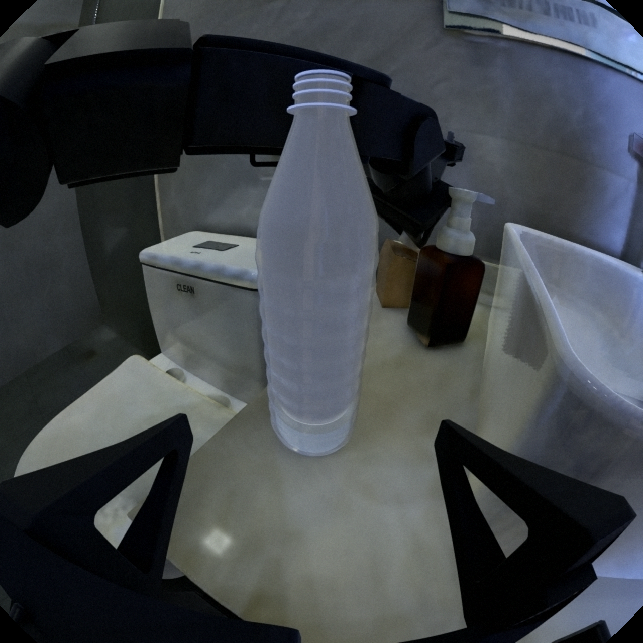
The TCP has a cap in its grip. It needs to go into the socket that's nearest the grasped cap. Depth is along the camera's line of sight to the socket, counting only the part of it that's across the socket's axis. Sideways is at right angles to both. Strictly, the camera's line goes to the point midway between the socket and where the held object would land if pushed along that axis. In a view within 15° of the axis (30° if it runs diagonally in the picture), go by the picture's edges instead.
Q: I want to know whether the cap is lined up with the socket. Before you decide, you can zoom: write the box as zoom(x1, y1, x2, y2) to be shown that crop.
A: zoom(360, 190, 460, 290)
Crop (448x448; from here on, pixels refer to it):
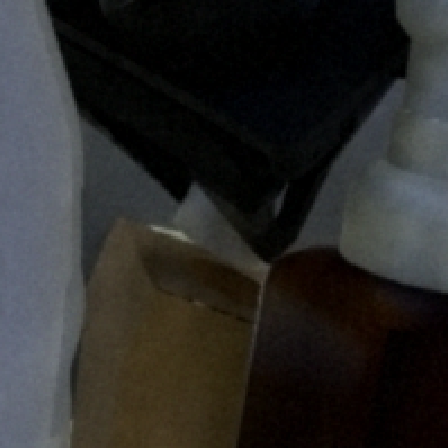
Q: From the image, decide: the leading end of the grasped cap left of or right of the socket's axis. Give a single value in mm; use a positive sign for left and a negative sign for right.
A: 11.0
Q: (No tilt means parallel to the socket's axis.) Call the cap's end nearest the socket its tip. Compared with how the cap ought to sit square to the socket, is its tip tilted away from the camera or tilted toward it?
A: Toward it
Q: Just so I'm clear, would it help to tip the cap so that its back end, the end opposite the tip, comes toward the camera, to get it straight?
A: Yes
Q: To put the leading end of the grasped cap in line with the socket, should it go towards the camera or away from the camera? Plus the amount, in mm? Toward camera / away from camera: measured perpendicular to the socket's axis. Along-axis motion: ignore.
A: Hard to tell from this view: probably between 17.0 mm towards and 5.0 mm towards. I'd look again from closer, or from another side.
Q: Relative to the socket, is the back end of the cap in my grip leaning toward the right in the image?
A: Yes
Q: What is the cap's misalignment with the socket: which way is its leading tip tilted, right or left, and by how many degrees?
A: Left, 3 degrees
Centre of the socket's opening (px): (236, 285)
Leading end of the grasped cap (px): (215, 245)
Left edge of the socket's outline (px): (185, 260)
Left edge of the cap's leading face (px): (172, 221)
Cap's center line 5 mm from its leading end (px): (223, 231)
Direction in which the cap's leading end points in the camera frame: [-0.37, 0.77, 0.52]
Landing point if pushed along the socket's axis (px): (207, 263)
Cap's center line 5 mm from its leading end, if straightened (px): (222, 231)
